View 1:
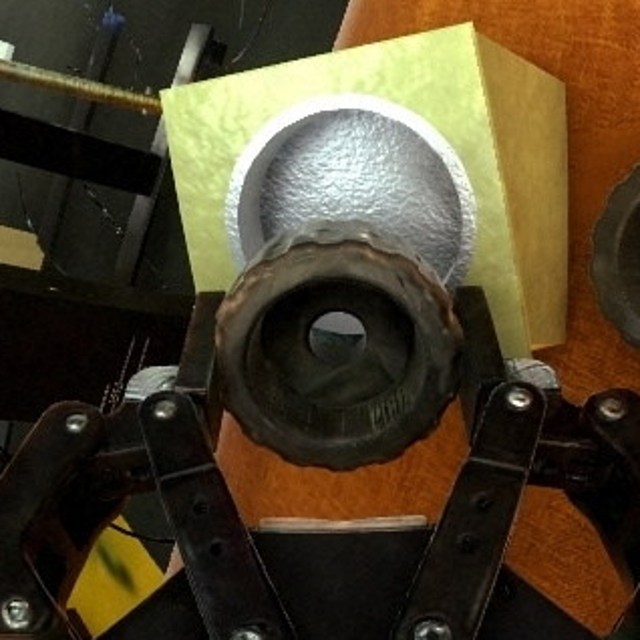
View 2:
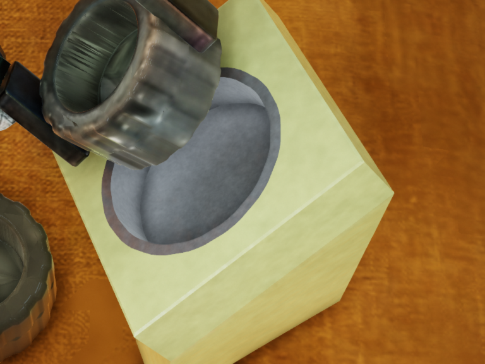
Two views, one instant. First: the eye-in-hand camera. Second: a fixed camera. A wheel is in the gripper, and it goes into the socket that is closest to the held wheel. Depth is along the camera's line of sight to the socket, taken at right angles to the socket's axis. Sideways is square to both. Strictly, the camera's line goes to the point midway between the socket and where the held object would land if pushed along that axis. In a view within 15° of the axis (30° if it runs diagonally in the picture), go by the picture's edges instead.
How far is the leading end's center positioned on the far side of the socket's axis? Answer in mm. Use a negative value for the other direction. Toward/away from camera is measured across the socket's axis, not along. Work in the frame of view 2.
24.2

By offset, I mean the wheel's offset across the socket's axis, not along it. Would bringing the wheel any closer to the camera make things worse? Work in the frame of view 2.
No

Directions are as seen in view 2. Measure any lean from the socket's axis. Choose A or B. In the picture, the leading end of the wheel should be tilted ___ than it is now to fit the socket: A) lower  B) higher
A

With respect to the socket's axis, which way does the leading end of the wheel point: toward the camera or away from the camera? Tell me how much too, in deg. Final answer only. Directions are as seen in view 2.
toward, 5.8 degrees
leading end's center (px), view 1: (338, 325)
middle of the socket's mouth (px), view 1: (345, 224)
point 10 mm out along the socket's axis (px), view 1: (337, 230)
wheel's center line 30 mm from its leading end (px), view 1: (336, 365)
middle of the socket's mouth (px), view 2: (188, 158)
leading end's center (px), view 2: (160, 89)
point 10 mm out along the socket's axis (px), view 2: (172, 145)
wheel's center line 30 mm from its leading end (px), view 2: (96, 55)
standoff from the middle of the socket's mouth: 8.7 mm
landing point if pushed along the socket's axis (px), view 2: (173, 101)
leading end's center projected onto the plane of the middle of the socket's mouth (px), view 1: (345, 316)

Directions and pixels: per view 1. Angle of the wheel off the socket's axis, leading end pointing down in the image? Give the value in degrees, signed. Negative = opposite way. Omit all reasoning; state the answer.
-0.2
